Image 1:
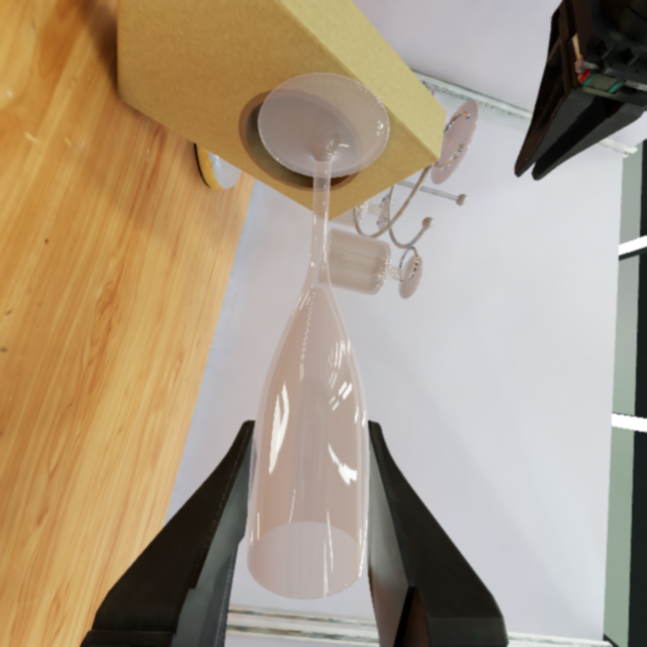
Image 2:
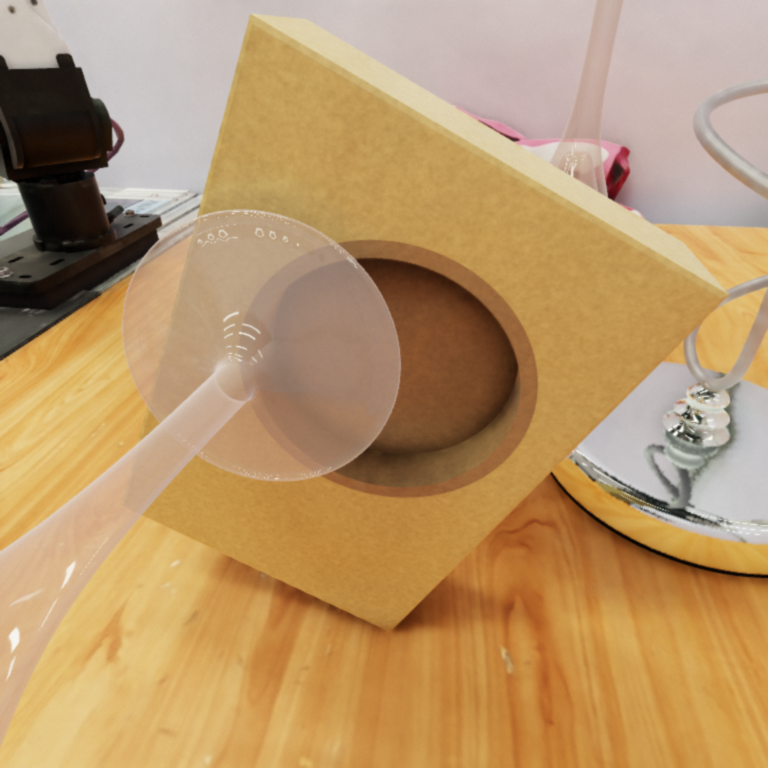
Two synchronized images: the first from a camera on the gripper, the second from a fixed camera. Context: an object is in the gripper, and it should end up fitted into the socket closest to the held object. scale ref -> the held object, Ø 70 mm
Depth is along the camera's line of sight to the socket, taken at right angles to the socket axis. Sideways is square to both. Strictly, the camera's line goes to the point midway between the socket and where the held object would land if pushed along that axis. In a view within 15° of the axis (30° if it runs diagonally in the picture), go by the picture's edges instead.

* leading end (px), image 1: (323, 133)
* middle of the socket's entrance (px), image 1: (301, 150)
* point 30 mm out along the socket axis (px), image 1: (291, 191)
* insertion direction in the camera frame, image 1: [0.19, -0.96, 0.19]
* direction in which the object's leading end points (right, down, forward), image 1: [0.04, -0.99, 0.12]
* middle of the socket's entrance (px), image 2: (381, 388)
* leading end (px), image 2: (260, 357)
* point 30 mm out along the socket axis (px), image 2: (355, 462)
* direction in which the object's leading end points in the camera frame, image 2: [0.14, -0.40, 0.91]
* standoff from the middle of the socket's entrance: 10 mm
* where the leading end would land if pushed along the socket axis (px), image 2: (274, 339)
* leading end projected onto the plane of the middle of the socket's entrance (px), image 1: (327, 119)

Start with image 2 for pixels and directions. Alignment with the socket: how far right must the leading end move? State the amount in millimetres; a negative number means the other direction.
31

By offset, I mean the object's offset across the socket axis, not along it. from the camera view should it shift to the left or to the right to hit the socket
to the right

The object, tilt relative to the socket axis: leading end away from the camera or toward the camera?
away

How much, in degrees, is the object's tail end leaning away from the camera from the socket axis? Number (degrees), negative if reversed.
-9.7

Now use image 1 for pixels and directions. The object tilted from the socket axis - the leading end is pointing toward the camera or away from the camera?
toward

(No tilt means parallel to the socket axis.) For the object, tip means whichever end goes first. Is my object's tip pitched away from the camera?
No.
